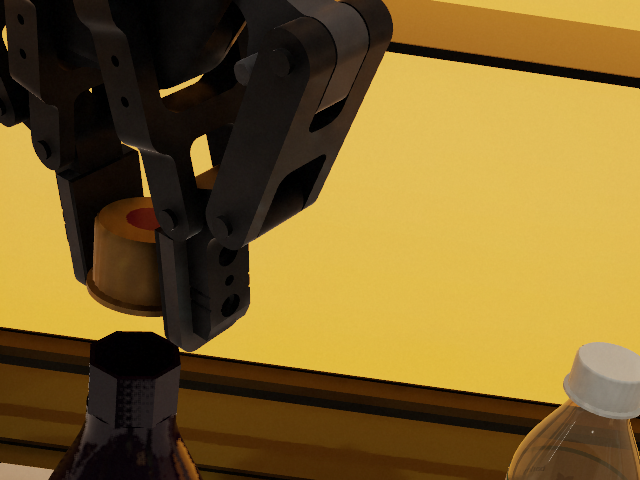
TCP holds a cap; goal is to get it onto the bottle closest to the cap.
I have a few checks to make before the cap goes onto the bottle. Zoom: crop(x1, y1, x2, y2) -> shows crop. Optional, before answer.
crop(10, 150, 260, 400)
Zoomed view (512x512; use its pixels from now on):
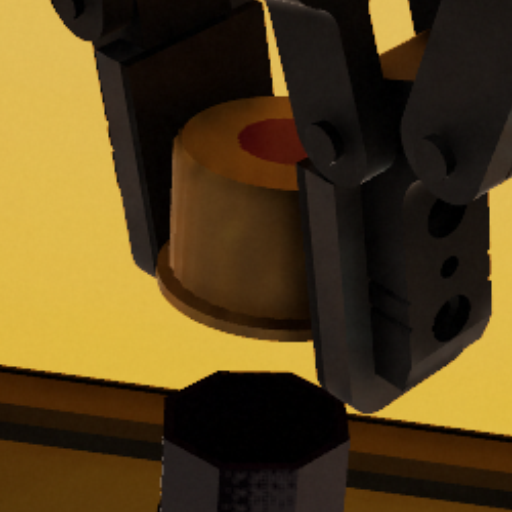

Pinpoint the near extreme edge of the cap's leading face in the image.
(281, 341)

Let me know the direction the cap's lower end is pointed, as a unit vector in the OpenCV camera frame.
[-0.13, 0.89, 0.43]

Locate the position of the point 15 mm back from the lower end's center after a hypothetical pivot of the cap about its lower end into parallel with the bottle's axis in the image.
(291, 176)

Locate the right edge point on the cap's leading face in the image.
(409, 284)

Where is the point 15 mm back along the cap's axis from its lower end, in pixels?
(291, 176)

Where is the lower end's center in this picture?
(284, 277)

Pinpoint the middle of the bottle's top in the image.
(257, 417)

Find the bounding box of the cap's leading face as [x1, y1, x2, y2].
[156, 220, 409, 342]

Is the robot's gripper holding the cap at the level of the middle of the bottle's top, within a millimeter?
No

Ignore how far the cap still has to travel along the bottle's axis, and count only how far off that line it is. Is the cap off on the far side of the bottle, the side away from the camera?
Yes

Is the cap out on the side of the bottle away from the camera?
Yes

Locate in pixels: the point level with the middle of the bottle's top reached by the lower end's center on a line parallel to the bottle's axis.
(275, 407)

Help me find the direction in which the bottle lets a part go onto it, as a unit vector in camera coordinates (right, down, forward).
[-0.14, 0.89, 0.43]
